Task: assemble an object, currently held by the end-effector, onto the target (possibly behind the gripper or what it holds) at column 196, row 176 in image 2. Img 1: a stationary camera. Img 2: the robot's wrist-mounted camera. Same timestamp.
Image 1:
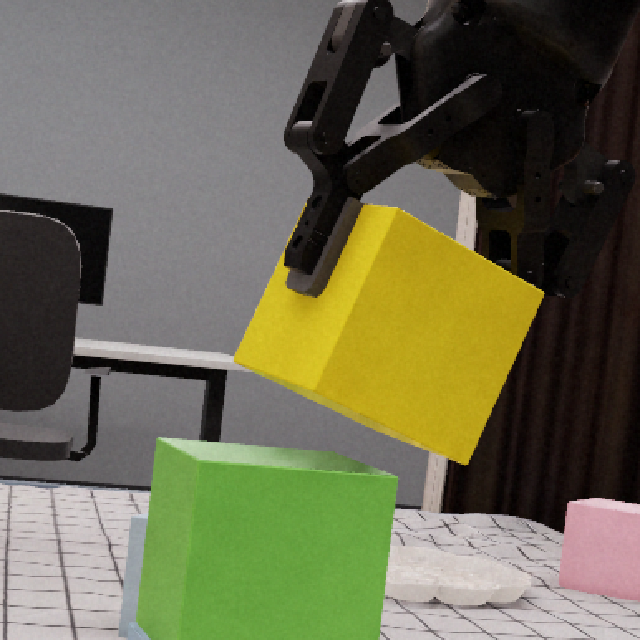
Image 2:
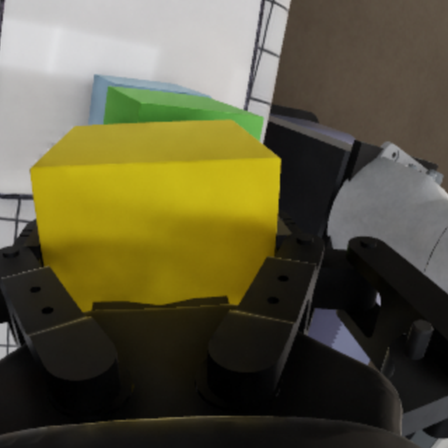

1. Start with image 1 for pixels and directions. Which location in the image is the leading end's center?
(346, 412)
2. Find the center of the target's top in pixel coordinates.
(273, 455)
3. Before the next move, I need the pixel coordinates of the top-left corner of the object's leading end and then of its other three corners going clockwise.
(230, 361), (313, 391), (467, 466), (374, 430)
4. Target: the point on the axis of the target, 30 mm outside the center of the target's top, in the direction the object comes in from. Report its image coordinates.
(282, 372)
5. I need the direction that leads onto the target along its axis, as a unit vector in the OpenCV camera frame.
[-0.11, 0.99, 0.03]
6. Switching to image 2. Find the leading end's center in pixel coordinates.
(156, 197)
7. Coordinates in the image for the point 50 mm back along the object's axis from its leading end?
(158, 246)
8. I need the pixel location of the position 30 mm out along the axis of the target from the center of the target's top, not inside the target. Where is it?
(224, 196)
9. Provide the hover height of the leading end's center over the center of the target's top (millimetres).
17.3 mm
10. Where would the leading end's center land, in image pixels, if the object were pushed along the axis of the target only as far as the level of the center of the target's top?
(144, 185)
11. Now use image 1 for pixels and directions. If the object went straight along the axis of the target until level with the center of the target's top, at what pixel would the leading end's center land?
(341, 459)
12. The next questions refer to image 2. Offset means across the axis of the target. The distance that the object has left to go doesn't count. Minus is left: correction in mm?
28.5 mm
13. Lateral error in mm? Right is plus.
-28.5 mm
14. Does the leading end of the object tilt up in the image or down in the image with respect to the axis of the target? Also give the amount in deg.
down, 3 degrees
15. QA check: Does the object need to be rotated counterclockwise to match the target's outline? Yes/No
No
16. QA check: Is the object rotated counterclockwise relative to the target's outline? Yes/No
Yes
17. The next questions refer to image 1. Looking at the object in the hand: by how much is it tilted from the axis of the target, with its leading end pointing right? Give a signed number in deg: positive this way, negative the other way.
-18
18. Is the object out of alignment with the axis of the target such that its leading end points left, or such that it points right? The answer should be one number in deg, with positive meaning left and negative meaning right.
18
